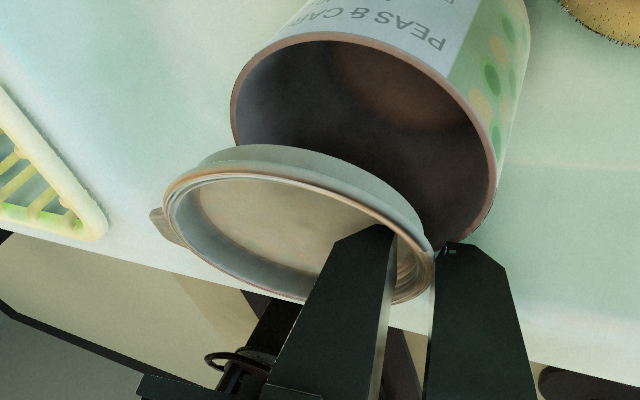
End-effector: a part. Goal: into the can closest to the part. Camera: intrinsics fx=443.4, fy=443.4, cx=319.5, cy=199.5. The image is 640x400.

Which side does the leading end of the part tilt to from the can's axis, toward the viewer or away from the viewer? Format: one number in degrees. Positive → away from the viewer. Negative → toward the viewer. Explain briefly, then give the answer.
If it were straight, the part would be seen about 57° from end-on
It's seen about 62° from end-on
Its tail end leans 62 - 57 = 5° away from the viewer, so its leading end points toward the viewer
Answer: -5
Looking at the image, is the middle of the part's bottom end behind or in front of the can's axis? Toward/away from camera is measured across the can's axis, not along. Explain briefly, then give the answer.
Leading end at [304, 221], can at [350, 165]
Gap along the axis ≈ 7.7 mm
Pushed straight in, it lands at [316, 200]
Its miss has a component of 46.6 px away from the viewer
Scale that way ≈ 2.62 px/mm
Offset = 46.6 / 2.62 = 17.8 mm
Answer: behind
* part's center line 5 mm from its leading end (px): [299, 239]
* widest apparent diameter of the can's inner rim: 269 px
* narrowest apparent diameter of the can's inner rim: 187 px
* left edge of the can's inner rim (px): [236, 100]
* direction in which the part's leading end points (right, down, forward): [0.23, -0.82, 0.52]
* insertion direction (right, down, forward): [0.40, -0.69, 0.60]
